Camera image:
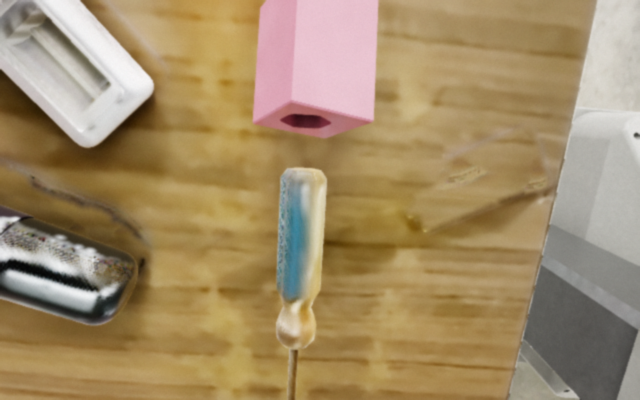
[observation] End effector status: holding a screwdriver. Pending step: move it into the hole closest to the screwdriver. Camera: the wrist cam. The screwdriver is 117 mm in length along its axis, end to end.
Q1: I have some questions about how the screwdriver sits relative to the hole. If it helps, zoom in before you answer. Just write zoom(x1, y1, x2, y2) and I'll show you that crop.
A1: zoom(170, 30, 510, 370)
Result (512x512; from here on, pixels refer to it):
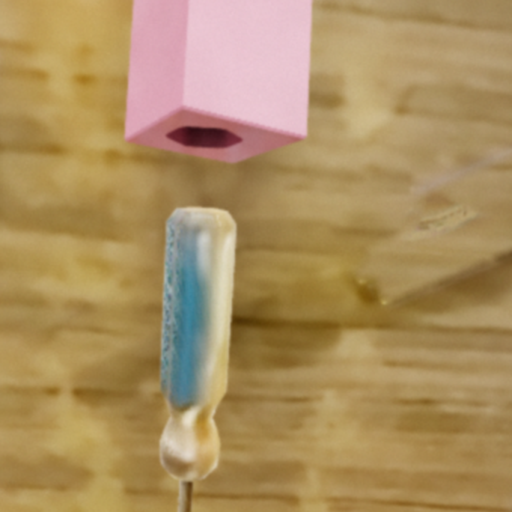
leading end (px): x=202, y=207
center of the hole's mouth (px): x=204, y=138
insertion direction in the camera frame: [0.05, -1.00, 0.08]
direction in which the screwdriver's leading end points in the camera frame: [0.06, -0.98, -0.18]
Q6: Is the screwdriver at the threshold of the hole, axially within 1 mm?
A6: no
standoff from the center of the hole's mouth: 15 mm
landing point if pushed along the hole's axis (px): x=206, y=132
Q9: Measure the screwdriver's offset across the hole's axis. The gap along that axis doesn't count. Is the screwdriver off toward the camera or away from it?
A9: toward
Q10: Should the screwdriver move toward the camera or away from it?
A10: away
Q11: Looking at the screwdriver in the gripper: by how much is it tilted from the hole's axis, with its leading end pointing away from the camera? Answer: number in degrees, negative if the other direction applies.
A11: -15
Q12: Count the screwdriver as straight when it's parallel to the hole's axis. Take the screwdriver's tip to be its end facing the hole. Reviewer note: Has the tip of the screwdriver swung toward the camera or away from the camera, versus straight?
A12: The tip has swung 15° toward the camera.
